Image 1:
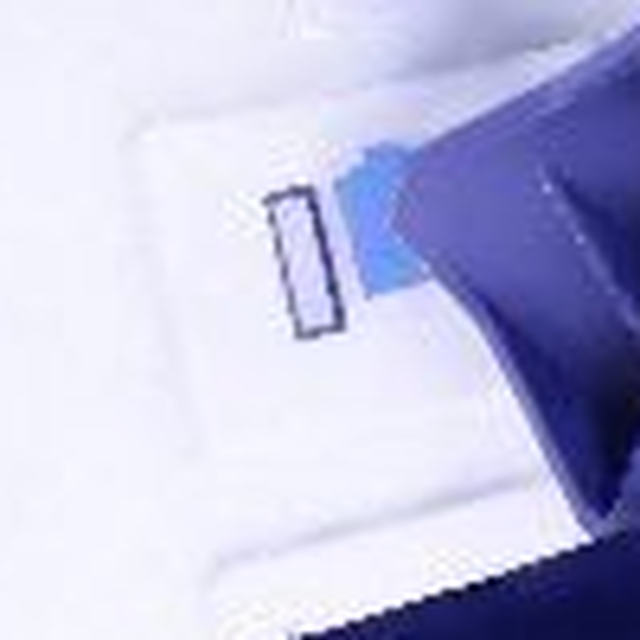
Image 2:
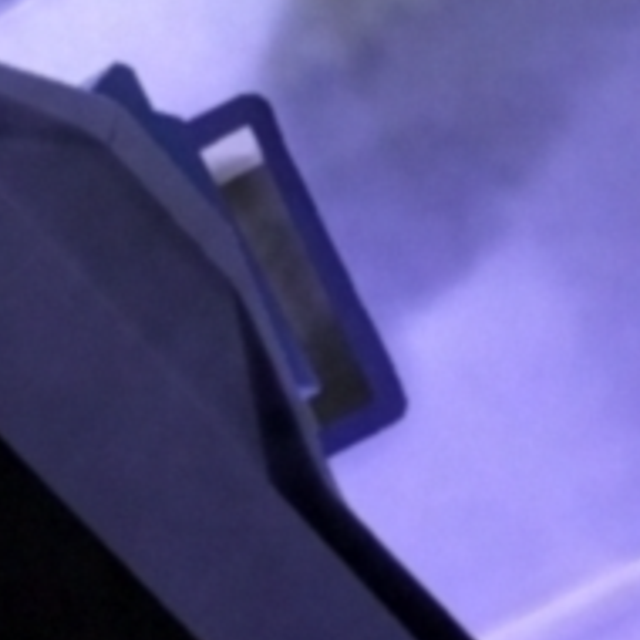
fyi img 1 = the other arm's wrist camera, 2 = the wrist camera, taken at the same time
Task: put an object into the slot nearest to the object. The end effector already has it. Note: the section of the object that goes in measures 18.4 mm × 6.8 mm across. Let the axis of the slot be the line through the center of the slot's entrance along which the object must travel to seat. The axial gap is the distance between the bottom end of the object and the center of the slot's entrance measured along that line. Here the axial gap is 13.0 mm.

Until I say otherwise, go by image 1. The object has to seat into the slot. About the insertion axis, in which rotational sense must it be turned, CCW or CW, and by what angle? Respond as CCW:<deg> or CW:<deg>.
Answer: CW:3

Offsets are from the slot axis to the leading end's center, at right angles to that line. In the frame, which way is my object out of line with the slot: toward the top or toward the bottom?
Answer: bottom

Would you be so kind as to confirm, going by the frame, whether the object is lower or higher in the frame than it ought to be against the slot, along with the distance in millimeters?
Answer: Lower, 1.4 mm

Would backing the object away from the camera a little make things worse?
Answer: Yes
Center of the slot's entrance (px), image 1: [305, 262]
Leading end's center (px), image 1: [364, 237]
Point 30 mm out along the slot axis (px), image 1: [425, 187]
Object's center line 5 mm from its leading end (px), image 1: [384, 224]
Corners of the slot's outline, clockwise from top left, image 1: [272, 202], [309, 195], [338, 321], [301, 329]
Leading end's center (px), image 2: [204, 279]
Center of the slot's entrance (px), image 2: [260, 286]
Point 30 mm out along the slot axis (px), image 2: [57, 250]
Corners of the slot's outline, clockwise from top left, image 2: [146, 175], [247, 118], [377, 400], [272, 454]
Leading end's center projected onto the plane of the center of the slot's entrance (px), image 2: [285, 293]
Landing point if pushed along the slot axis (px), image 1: [313, 268]
